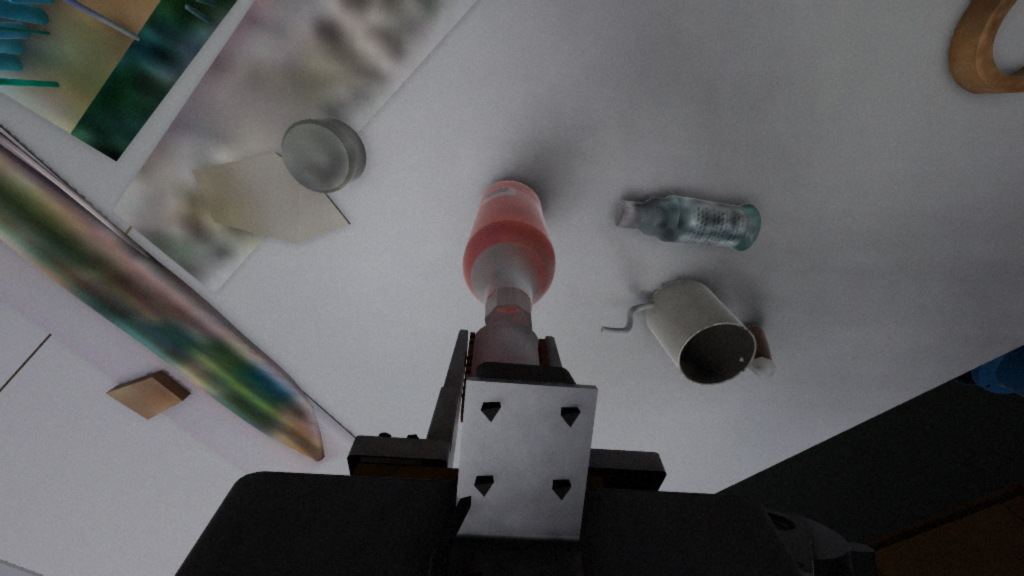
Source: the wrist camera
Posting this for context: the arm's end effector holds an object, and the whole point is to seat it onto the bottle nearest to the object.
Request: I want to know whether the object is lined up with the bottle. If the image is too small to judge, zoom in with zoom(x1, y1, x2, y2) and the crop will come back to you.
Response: zoom(440, 270, 560, 390)
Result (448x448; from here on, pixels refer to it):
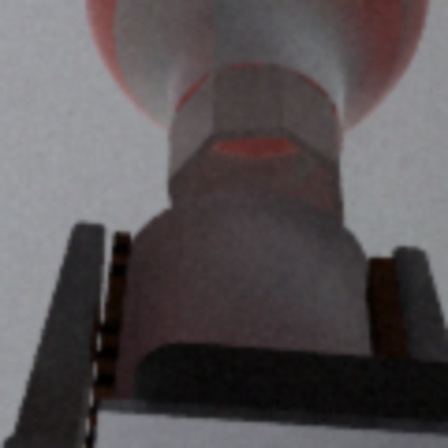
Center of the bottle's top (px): [256, 204]
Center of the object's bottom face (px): [244, 289]
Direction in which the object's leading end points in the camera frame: [-0.01, -0.56, 0.83]
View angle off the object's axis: 43°
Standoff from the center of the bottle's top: 15 mm
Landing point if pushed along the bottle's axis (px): [245, 222]
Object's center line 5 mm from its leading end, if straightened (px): [244, 313]
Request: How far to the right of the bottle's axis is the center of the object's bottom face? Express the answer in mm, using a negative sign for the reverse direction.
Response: -2
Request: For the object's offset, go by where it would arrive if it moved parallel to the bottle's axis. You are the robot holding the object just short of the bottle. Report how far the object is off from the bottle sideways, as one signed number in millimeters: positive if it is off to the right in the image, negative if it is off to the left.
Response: -2 mm
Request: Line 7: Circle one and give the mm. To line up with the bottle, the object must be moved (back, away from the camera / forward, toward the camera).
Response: Forward, toward the camera, 3 mm
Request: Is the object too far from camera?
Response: Yes
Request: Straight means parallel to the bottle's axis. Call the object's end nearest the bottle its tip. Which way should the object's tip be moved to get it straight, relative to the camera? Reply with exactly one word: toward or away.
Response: away
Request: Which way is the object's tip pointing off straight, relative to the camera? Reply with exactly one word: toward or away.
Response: toward
